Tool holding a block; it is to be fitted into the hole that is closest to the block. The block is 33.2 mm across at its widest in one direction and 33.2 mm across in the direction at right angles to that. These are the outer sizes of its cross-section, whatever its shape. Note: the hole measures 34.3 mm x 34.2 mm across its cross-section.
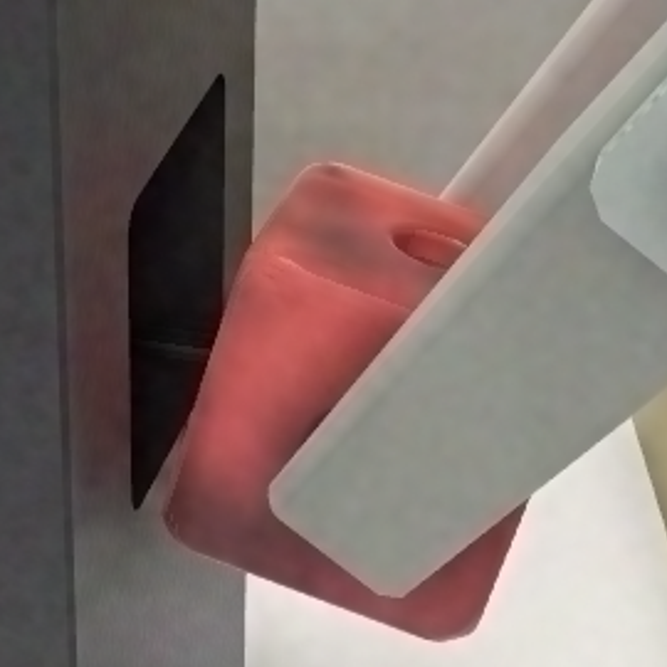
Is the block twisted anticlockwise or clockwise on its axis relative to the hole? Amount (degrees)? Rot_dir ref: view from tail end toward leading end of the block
10 degrees clockwise
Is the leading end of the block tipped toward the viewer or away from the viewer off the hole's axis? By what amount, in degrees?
7 degrees toward
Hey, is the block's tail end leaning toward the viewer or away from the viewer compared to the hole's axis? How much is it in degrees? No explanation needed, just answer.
7 degrees away
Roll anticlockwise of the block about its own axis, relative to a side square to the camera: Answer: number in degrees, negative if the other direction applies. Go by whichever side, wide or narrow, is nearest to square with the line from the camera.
23
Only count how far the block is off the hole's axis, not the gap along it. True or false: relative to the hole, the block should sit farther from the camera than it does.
False
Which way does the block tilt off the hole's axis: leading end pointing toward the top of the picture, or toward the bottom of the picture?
up
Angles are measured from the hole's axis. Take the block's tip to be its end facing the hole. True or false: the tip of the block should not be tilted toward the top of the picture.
True
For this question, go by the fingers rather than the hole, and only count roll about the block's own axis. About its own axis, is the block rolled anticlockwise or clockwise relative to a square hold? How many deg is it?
8 degrees clockwise
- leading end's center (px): (230, 339)
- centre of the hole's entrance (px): (179, 289)
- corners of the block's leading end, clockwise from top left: (308, 148), (219, 419), (147, 540), (243, 245)
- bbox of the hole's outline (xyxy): [127, 63, 225, 522]
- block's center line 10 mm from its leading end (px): (323, 374)
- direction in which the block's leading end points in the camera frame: [-0.93, -0.35, 0.09]
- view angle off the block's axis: 85 degrees
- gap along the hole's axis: 5.5 mm
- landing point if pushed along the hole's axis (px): (177, 332)
